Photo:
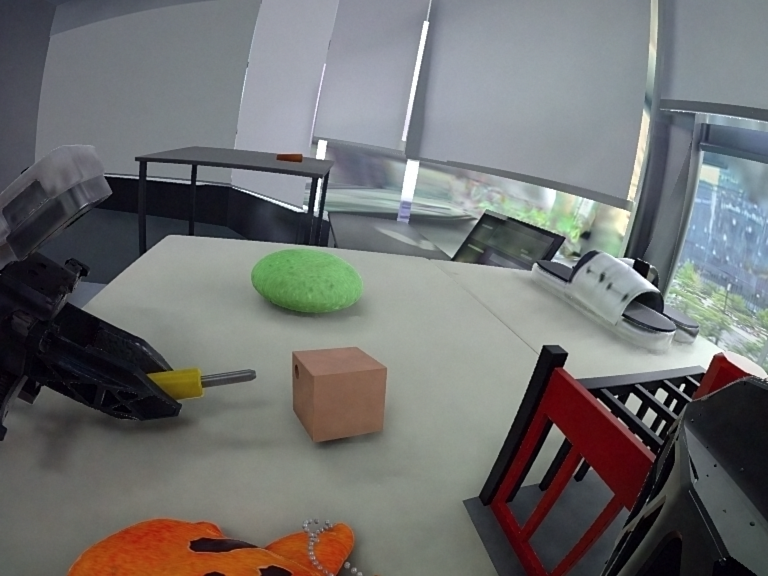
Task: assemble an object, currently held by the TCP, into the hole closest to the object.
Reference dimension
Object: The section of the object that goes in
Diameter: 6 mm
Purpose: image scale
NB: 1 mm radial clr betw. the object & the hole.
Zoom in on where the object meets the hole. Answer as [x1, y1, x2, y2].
[200, 300, 320, 420]
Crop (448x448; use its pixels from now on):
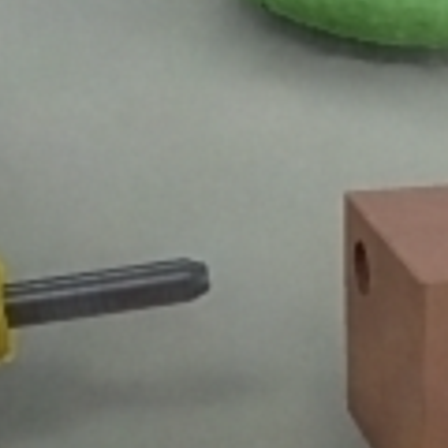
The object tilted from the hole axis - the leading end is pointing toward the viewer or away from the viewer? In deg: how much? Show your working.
If it were straight, the object would be seen about 82° from end-on
It's seen about 89° from end-on
Its tail end leans 89 - 82 = 7° away from the viewer, so its leading end points toward the viewer
Answer: Toward, 7°
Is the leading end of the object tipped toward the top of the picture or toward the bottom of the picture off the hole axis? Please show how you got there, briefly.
Leading end at [209, 276]
20 mm back along its center line: [63, 298]
If it were straight, that would be at [61, 286]
The difference has a component of 12.7 px toward the bottom of the picture
At about 7.62 px/mm, that's 12.7 / 7.62 = 1.7 mm
Its tail end leans asin(1.7 / 20) = 5° that way, so its leading end points toward the top of the picture
Answer: Up
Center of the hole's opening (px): [361, 268]
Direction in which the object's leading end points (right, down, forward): [0.92, -0.12, 0.37]
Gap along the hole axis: 21.2 mm
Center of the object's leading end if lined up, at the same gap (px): [209, 280]
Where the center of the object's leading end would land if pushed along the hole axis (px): [360, 265]
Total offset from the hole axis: 0.6 mm
